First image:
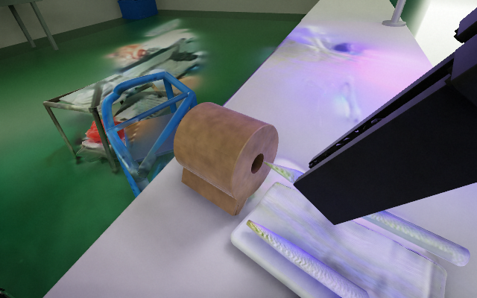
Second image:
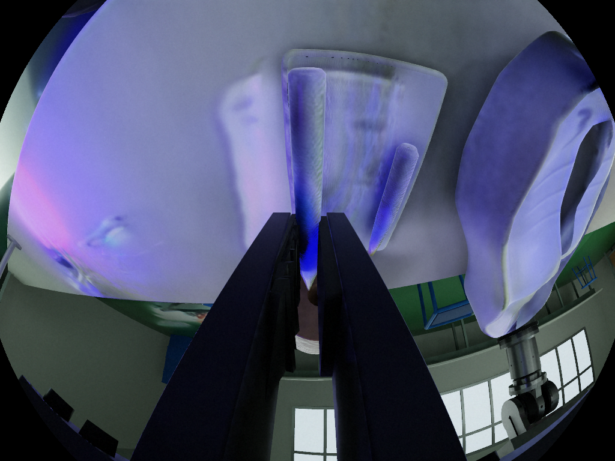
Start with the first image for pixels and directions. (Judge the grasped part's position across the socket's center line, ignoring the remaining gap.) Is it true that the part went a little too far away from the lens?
Yes
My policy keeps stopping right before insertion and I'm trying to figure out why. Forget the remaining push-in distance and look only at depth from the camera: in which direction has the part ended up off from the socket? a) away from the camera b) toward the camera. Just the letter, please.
a
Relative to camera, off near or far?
Far
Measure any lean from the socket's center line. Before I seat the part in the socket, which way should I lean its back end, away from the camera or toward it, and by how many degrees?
Toward the camera, by 2 degrees.
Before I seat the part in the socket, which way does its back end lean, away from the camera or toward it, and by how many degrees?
Away from the camera, by 2 degrees.
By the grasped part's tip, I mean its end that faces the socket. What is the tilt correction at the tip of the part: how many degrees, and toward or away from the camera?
2° away from the camera
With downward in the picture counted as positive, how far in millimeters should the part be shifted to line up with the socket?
+2.6 mm
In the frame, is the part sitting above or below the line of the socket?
Above
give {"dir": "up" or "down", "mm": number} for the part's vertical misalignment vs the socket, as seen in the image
{"dir": "up", "mm": 2.6}
